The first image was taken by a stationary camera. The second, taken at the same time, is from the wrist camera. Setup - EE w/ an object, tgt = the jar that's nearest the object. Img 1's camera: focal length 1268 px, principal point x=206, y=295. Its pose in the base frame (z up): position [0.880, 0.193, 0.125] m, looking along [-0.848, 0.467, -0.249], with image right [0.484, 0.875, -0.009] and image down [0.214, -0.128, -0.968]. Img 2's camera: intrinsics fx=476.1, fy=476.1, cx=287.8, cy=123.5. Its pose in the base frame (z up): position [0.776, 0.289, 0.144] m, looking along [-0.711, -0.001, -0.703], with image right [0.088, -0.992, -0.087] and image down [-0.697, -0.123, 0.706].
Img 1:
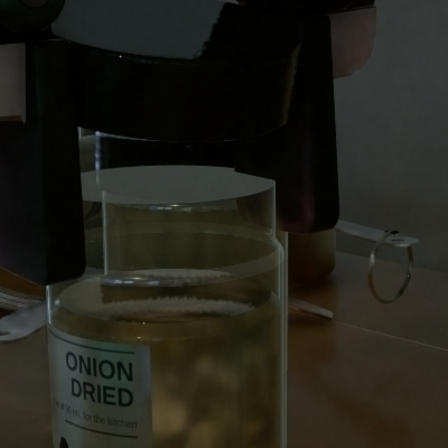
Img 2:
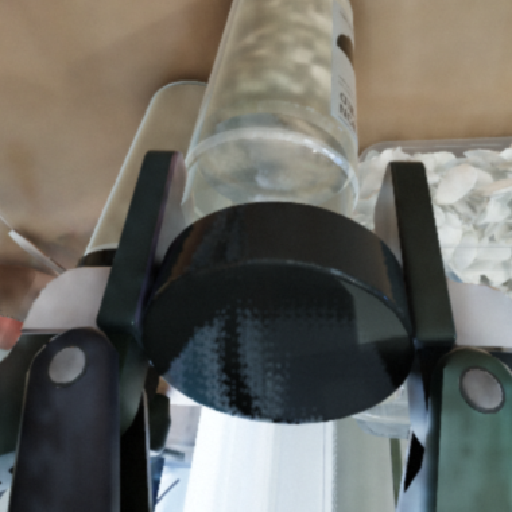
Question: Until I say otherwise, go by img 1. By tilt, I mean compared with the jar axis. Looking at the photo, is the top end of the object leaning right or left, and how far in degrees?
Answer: Right, 6°

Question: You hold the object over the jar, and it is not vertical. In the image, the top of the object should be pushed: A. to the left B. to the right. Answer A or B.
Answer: A

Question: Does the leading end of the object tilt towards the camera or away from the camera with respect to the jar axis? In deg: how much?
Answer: 12° away

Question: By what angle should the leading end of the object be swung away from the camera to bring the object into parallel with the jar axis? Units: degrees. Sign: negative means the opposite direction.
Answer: -12

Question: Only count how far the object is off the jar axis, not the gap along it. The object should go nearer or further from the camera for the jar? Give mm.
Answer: Further, 9.8 mm.

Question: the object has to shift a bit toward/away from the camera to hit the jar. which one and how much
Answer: away, 9.8 mm
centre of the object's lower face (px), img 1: x=157, y=97
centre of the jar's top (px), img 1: x=162, y=181
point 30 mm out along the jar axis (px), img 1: x=159, y=5
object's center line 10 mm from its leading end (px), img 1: x=162, y=37
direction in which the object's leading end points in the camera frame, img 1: [-0.10, 0.90, 0.43]
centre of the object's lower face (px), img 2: x=281, y=292
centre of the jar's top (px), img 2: x=263, y=238
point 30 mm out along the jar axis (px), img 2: x=241, y=388
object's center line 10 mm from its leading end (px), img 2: x=277, y=342
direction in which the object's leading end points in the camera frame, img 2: [0.06, -0.53, 0.84]
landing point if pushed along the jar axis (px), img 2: x=289, y=219
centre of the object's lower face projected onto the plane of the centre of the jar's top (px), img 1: x=159, y=191
